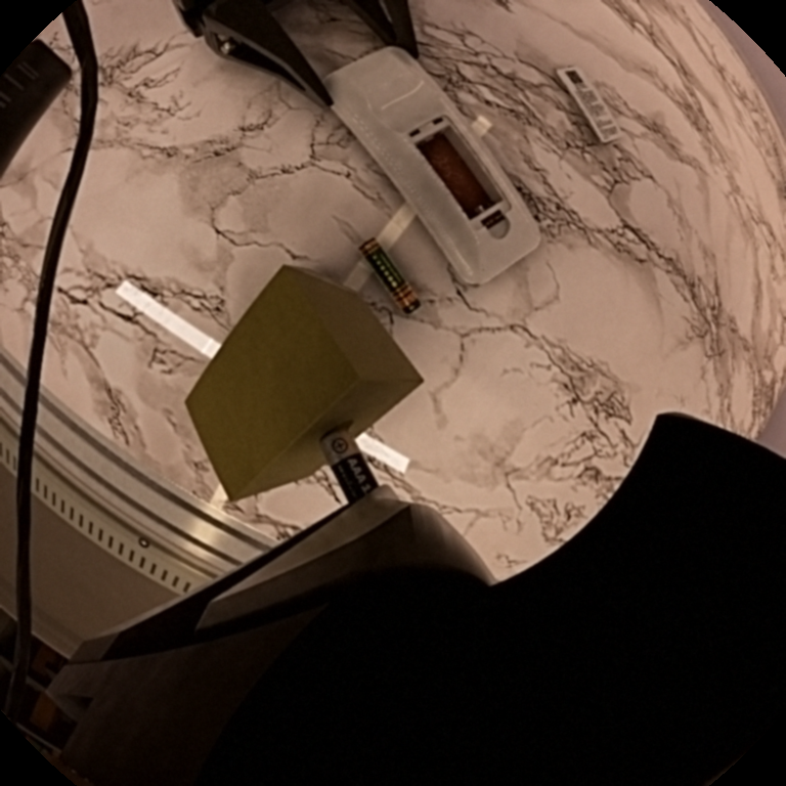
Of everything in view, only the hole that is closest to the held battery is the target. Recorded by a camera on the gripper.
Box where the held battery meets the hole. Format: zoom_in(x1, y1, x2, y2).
zoom_in(270, 370, 410, 510)
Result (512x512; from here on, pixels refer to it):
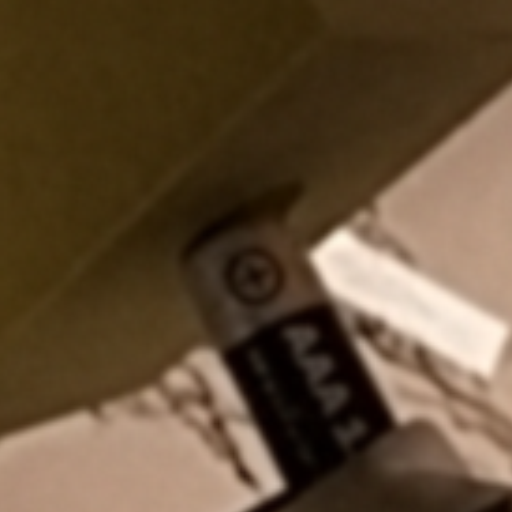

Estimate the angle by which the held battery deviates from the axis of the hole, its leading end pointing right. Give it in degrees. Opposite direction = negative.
6

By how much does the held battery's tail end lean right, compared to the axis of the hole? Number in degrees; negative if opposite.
-6

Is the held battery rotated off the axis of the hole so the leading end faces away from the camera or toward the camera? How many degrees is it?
3° away

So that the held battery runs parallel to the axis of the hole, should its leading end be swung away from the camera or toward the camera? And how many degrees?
3° toward

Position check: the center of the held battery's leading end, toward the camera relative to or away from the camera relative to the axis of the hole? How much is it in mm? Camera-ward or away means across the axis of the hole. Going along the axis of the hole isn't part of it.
9.3 mm toward

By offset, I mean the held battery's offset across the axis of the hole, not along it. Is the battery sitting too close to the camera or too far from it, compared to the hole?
Too close

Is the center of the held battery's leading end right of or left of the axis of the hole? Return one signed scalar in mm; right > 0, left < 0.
-1.3

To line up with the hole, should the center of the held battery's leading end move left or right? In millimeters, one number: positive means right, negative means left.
1.3

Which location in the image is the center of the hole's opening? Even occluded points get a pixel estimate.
(242, 225)

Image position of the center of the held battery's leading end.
(229, 234)

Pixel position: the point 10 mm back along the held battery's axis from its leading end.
(284, 343)

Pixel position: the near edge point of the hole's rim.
(232, 208)

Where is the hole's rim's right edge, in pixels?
(305, 185)

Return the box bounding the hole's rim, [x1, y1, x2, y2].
[178, 181, 305, 267]

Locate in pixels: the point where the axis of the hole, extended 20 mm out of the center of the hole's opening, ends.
(366, 416)

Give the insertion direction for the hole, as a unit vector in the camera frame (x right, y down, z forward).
[-0.56, -0.79, 0.24]

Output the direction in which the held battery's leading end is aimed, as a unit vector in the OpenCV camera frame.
[-0.48, -0.82, 0.32]

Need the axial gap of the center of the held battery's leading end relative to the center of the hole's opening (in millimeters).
2.4
